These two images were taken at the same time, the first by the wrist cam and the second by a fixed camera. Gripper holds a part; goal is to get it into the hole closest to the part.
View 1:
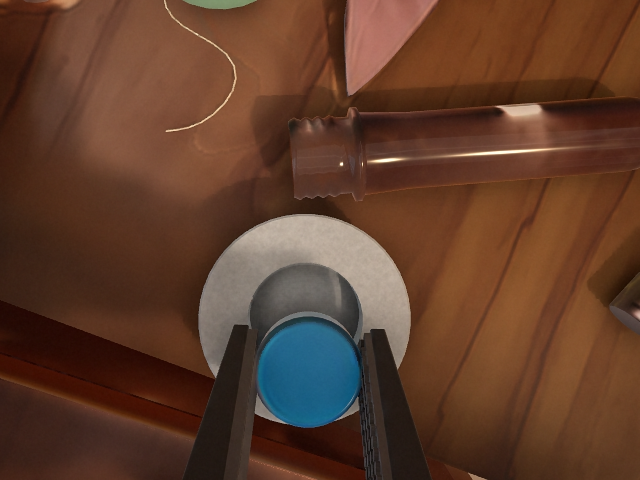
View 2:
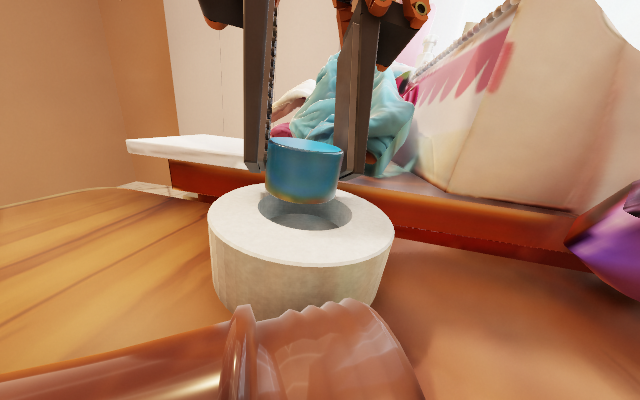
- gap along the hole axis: 3 mm
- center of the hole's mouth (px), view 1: (305, 320)
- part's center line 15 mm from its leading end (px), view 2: (305, 156)
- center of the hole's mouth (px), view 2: (306, 206)
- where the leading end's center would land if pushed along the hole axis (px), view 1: (307, 359)
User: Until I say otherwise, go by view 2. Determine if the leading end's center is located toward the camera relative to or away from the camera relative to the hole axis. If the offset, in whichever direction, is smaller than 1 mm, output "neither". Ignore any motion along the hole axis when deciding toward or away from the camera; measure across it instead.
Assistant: away
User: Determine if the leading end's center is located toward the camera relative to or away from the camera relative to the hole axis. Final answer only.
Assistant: away
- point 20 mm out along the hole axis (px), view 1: (306, 330)
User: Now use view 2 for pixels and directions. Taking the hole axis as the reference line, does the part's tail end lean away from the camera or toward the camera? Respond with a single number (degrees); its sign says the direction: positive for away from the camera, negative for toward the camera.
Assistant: -3
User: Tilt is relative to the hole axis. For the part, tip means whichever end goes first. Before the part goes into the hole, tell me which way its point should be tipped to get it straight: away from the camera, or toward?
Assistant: Toward
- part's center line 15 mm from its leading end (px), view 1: (308, 369)
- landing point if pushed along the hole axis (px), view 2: (300, 195)
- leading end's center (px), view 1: (307, 361)
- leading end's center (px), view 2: (300, 189)
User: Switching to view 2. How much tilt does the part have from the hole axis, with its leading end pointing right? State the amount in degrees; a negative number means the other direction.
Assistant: -1
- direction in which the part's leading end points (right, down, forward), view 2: [-0.16, 0.90, 0.40]
